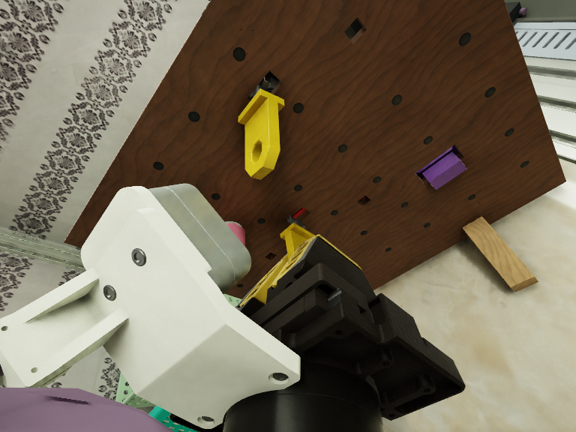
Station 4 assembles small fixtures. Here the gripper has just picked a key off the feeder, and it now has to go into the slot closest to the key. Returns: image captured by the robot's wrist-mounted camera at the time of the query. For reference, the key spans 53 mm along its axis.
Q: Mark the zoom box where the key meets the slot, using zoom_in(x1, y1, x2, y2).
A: zoom_in(240, 190, 340, 290)
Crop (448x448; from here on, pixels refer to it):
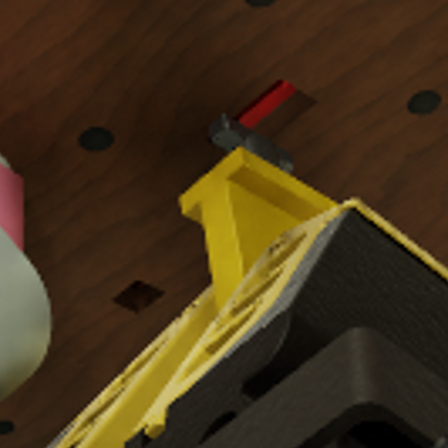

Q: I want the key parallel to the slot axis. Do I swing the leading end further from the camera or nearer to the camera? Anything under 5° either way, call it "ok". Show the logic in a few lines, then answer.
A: Leading end at (250, 139)
20 mm back along its center line: (268, 225)
If it were straight, that would be at (269, 229)
The difference has a component of 3.6 px nearer to the camera
At about 4.03 px/mm, that's 3.6 / 4.03 = 0.9 mm
Its tail end leans asin(0.9 / 20) = 3° that way, so its leading end points further from the camera
So: ok

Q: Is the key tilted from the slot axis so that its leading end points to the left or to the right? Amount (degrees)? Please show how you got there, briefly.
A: Leading end at (250, 139)
20 mm back along its center line: (268, 225)
If it were straight, that would be at (269, 229)
The difference has a component of 0.2 px to the left
At about 6.38 px/mm, that's 0.2 / 6.38 = 0.0 mm
Its tail end leans asin(0.0 / 20) = 0° that way
So: 0°

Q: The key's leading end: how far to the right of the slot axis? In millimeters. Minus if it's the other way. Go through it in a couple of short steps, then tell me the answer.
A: Leading end at (250, 139), slot at (261, 120)
Gap along the axis ≈ 4.0 mm
Pushed straight in, it lands at (246, 123)
Its miss has a component of 15.4 px to the left
Scale that way ≈ 5.87 px/mm
Offset = 15.4 / 5.87 = 2.6 mm
So: -2.6

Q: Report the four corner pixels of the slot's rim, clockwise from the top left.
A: (206, 140), (281, 77), (317, 100), (243, 160)

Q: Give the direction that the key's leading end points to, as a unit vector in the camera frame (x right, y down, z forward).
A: [-0.12, -0.67, 0.74]

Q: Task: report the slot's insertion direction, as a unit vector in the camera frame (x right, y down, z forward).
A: [-0.13, -0.70, 0.70]
